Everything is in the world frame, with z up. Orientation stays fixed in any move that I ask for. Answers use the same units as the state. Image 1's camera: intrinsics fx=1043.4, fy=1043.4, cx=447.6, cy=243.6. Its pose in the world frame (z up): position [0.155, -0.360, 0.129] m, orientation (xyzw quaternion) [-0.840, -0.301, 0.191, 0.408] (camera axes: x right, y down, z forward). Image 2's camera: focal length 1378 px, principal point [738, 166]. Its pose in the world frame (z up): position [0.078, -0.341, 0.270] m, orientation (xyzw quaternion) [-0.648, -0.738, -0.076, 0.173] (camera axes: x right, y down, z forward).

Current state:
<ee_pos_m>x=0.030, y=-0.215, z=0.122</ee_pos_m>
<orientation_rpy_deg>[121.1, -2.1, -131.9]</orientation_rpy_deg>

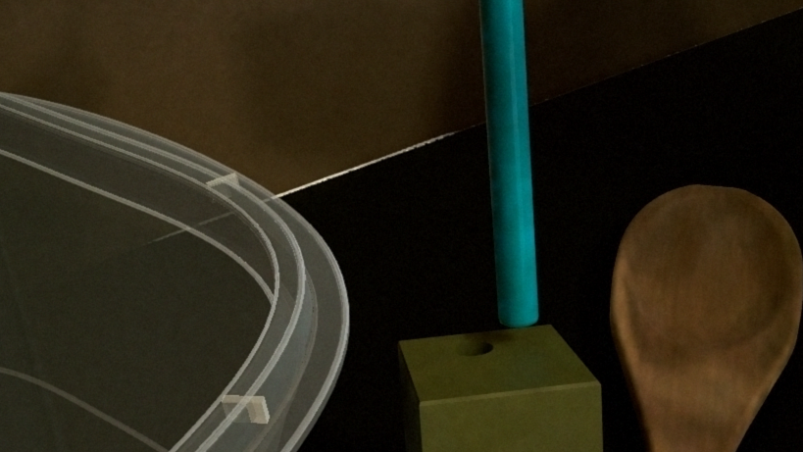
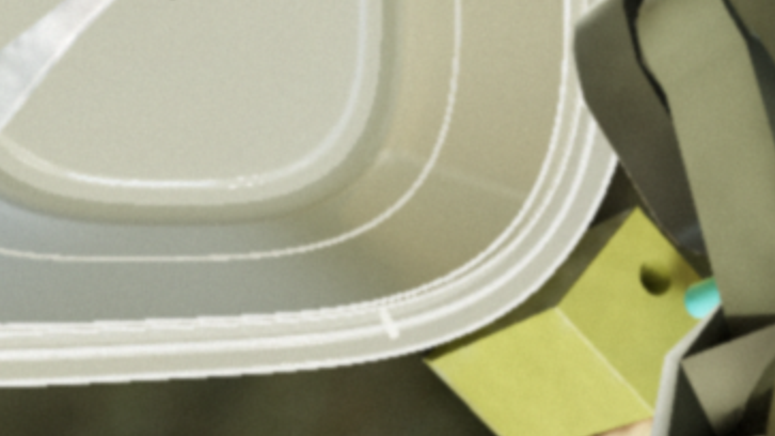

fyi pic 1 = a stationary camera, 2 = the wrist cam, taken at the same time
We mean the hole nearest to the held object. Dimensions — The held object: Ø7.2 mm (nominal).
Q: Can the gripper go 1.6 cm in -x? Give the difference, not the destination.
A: x=-0.016, y=0.000, z=0.000
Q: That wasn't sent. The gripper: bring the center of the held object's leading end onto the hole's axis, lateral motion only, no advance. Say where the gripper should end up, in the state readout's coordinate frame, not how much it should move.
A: x=0.025, y=-0.222, z=0.123
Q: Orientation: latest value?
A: [121.1, -2.1, -131.9]
